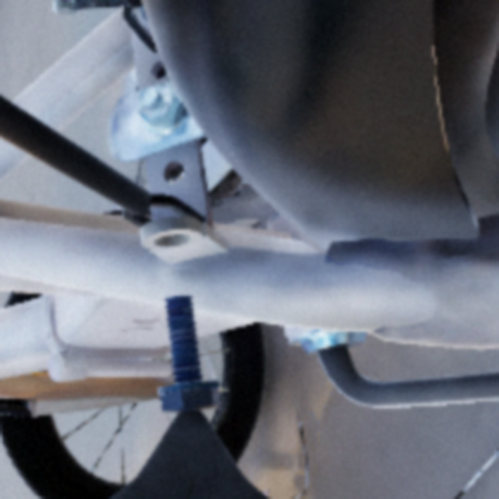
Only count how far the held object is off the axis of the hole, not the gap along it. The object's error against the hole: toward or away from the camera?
Away
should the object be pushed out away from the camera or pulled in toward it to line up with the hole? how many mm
pulled in toward the camera, 3.2 mm
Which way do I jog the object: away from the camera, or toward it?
toward
